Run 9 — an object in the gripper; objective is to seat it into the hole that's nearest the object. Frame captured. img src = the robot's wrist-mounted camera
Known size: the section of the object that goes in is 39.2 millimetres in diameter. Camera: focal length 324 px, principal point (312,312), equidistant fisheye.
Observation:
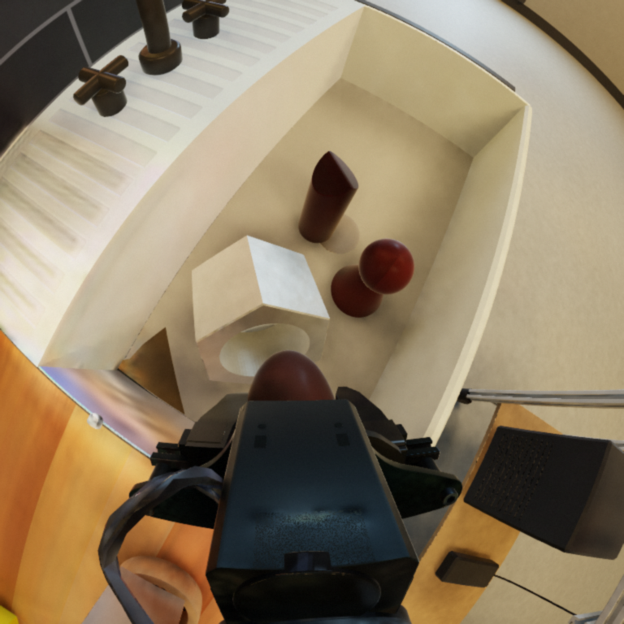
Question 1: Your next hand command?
Swing the object's rear end 10° right and 9° toward the camera, pivoting on its leading end. Move the object 9 mm left and 7 mm away from the camera. Then slide it straight in.
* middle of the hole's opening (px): (265,352)
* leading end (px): (285,352)
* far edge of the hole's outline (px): (272,373)
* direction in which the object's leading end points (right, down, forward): [-0.11, -0.87, 0.48]
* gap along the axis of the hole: 7 mm
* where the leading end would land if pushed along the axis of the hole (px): (282,340)
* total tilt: 14°
